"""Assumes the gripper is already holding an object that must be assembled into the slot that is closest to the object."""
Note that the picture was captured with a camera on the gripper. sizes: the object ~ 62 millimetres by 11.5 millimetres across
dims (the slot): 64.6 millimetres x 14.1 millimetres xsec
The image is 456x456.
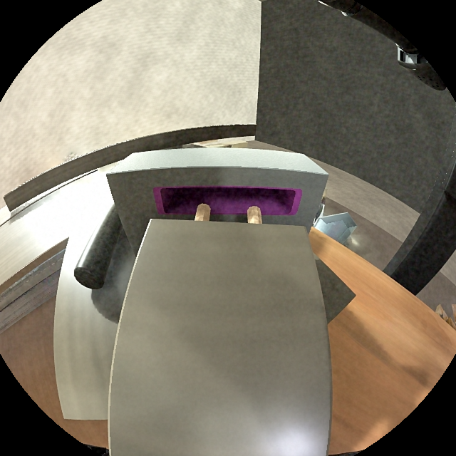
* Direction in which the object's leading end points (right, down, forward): [0.03, -0.77, 0.64]
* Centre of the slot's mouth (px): [228, 200]
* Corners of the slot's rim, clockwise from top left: [159, 188], [296, 190], [290, 214], [164, 213]
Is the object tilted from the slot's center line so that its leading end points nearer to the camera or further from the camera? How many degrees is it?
Nearer, 11°
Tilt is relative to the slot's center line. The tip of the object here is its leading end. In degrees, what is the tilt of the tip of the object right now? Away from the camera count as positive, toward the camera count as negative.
-11°
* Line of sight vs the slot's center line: 31°
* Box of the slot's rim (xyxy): [159, 188, 296, 214]
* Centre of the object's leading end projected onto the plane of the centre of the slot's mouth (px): [228, 200]
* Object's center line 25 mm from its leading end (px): [227, 258]
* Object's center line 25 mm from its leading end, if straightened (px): [231, 250]
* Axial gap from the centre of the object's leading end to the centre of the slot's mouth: 7 mm
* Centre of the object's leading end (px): [229, 208]
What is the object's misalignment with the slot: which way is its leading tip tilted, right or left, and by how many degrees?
Right, 4 degrees
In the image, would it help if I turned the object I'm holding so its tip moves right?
No
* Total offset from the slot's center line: 0 mm
